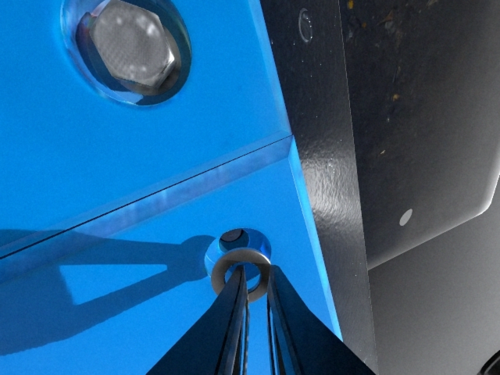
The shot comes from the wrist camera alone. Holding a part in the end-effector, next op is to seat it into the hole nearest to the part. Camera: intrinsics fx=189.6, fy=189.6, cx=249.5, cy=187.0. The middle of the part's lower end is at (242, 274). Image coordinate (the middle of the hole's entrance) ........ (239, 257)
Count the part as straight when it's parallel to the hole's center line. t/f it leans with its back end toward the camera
true
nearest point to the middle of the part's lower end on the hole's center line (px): (246, 282)
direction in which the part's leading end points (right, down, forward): [-0.11, -0.20, 0.97]
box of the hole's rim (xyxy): [204, 228, 271, 284]
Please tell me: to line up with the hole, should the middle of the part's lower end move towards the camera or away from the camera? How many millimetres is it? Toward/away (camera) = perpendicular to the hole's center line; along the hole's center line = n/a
6 mm away
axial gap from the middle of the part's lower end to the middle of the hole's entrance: 18 mm
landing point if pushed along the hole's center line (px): (235, 250)
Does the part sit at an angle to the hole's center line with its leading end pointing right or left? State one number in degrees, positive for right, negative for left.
6
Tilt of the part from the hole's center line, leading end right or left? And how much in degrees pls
6 degrees right
